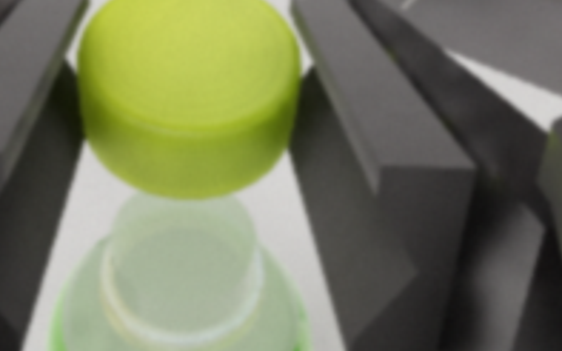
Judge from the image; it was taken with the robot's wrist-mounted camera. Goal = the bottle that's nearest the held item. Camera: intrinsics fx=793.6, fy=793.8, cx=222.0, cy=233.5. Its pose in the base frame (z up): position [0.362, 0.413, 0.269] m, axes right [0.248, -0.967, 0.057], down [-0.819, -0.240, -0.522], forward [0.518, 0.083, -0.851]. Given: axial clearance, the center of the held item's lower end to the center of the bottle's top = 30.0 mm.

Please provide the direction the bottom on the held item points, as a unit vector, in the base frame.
[0.00, 0.00, -1.00]
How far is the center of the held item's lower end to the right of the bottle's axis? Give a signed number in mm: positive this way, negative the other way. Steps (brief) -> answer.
Bottom at (188, 112), bottle at (183, 237)
Gap along the axis ≈ 30.0 mm
Pushed straight on, it lands at (185, 223)
Its miss has a component of 1.0 px to the right
Scale that way ≈ 5.7 px/mm
Offset = 1.0 / 5.7 = 0.2 mm
Final answer: 0.2
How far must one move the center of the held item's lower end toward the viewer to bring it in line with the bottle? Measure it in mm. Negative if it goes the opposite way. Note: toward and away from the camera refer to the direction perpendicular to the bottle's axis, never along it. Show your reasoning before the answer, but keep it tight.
Bottom at (188, 112), bottle at (183, 237)
Gap along the axis ≈ 30.0 mm
Pushed straight on, it lands at (185, 223)
Its miss has a component of 14.0 px away from the viewer
Scale that way ≈ 4.84 px/mm
Offset = 14.0 / 4.84 = 2.9 mm
Final answer: 2.9
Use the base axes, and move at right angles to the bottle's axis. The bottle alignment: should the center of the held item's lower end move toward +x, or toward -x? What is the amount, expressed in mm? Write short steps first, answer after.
Move to the right ≈ -0.2 mm, along [0.25, -0.97, 0.00]
Move away from the viewer ≈ -2.9 mm, along [0.97, 0.25, 0.00]
x: -0.2 × 0.25 + -2.9 × 0.97 = -2.9 mm
Final answer: -x, 2.9 mm
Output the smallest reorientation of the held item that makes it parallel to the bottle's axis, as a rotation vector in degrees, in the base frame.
[0, 0, 0]
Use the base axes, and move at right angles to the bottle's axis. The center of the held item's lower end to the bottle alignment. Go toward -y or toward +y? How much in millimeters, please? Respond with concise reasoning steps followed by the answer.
Move to the right ≈ -0.2 mm, along [0.25, -0.97, 0.00]
Move away from the viewer ≈ -2.9 mm, along [0.97, 0.25, 0.00]
y: -0.2 × -0.97 + -2.9 × 0.25 = -0.5 mm
Final answer: -y, 0.5 mm
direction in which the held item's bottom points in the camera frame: [-0.06, 0.52, 0.85]
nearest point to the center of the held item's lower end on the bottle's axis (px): (186, 128)
